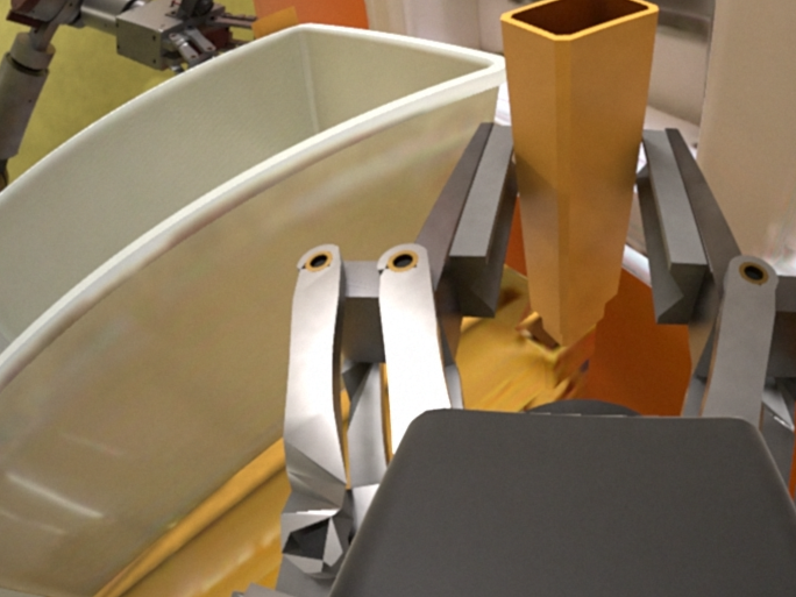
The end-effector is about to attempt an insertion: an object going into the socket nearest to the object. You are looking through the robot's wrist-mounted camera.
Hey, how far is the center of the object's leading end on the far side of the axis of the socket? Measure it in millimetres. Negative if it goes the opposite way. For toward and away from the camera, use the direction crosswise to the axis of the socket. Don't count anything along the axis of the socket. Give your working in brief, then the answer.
Bottom at (573, 320), socket at (555, 321)
Gap along the axis ≈ 9.2 mm
Pushed straight in, it lands at (573, 333)
Its miss has a component of 12.1 px towards the camera
Scale that way ≈ 1.54 px/mm
Offset = 12.1 / 1.54 = 7.9 mm
=> -7.9
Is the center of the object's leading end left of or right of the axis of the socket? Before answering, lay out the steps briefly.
Bottom at (573, 320), socket at (555, 321)
Gap along the axis ≈ 9.2 mm
Pushed straight in, it lands at (573, 333)
Its miss has a component of 17.9 px right
Scale that way ≈ 2.09 px/mm
Offset = 17.9 / 2.09 = 8.6 mm
=> Right
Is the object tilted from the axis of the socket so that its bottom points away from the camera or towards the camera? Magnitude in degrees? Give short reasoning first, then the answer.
Bottom at (573, 320)
50 mm back along its center line: (576, 252)
If it were straight, that would be at (575, 231)
The difference has a component of 18.2 px towards the camera
At about 1.58 px/mm, that's 18.2 / 1.58 = 11.5 mm
Its top leans asin(11.5 / 50) = 13° that way, so its bottom points away from the camera
=> Away, 13°
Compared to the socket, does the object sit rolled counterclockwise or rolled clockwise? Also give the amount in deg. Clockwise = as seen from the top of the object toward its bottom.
Clockwise, 5°
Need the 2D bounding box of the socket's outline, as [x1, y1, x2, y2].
[523, 299, 587, 346]
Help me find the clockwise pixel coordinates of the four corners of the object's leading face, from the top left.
(540, 326), (581, 293), (605, 314), (564, 349)
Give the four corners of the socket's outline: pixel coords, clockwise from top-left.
(523, 328), (561, 299), (587, 315), (549, 346)
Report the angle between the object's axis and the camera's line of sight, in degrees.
30°
